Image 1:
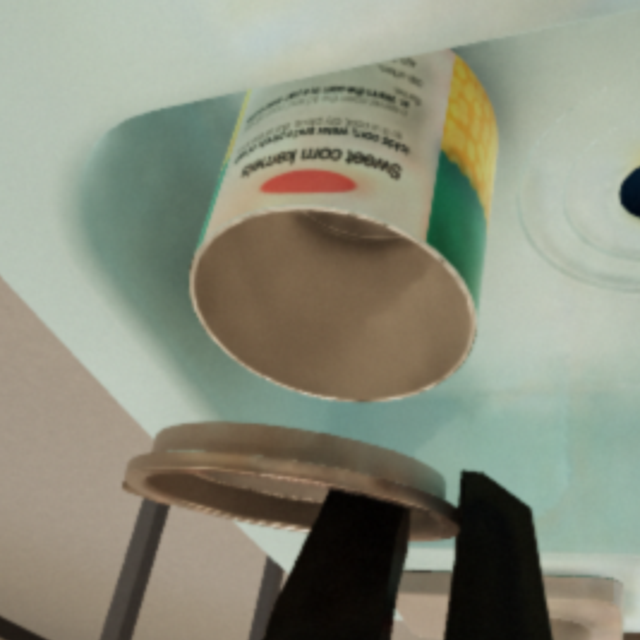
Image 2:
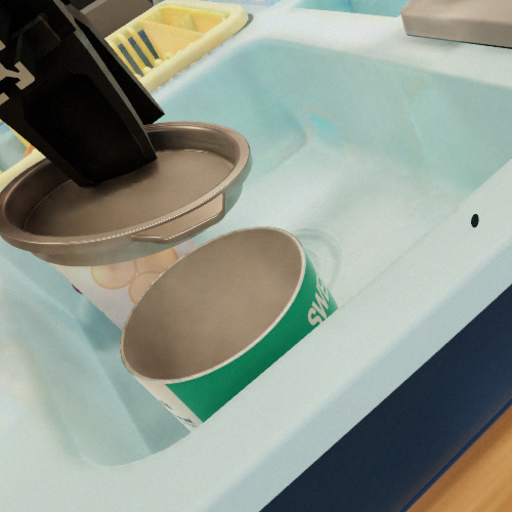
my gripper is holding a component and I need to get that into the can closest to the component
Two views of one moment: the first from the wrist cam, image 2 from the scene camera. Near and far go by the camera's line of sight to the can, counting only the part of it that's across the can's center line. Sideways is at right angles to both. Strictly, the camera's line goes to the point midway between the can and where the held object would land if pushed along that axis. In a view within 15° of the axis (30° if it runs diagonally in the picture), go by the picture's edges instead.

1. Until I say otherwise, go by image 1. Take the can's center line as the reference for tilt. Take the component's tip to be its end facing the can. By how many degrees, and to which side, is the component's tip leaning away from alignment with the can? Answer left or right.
3 degrees, left
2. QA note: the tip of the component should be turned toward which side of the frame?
Right
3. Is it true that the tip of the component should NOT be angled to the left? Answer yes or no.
yes
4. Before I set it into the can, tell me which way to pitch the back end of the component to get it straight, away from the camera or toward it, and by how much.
Toward the camera by 16°
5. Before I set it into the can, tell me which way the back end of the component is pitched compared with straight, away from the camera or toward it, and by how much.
Away from the camera by 16°
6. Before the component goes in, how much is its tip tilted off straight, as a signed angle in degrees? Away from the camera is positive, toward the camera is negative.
-16°
